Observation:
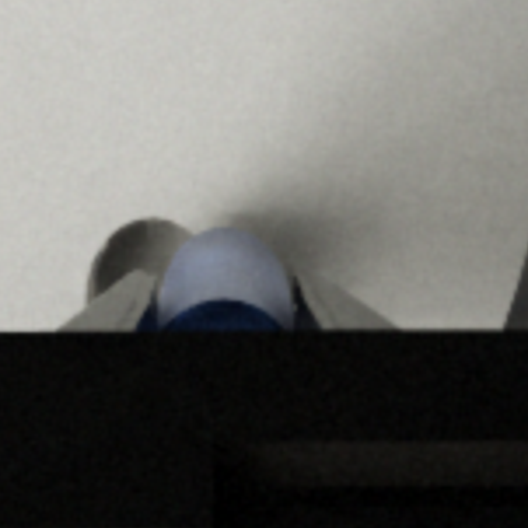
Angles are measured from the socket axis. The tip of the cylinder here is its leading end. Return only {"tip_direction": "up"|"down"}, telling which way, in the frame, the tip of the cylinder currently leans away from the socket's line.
{"tip_direction": "up"}
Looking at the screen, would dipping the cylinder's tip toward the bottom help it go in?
Yes
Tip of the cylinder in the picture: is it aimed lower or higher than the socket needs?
higher
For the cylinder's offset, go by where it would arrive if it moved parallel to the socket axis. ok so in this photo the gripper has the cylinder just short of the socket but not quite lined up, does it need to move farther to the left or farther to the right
farther to the left
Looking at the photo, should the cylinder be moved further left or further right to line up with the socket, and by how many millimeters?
Further left, 9.3 mm
